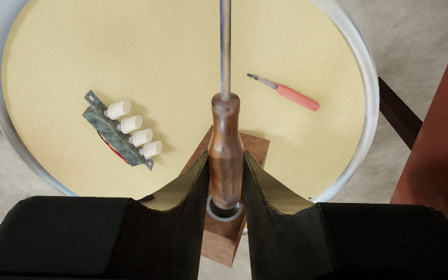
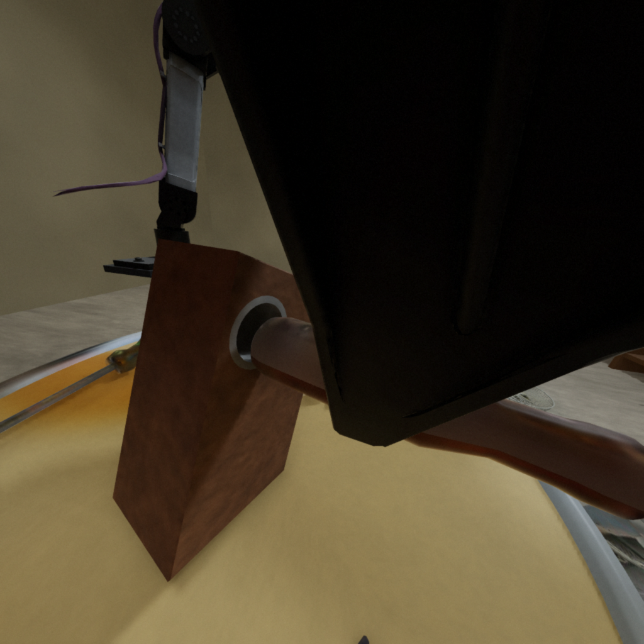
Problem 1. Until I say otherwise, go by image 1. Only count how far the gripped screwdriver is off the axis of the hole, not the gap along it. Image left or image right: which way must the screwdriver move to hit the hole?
Image left
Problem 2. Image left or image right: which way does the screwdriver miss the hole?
Image right
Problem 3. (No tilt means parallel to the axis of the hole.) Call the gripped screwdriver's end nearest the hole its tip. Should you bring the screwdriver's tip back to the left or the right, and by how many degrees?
The left, 3°
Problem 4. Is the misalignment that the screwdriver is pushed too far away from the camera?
Yes
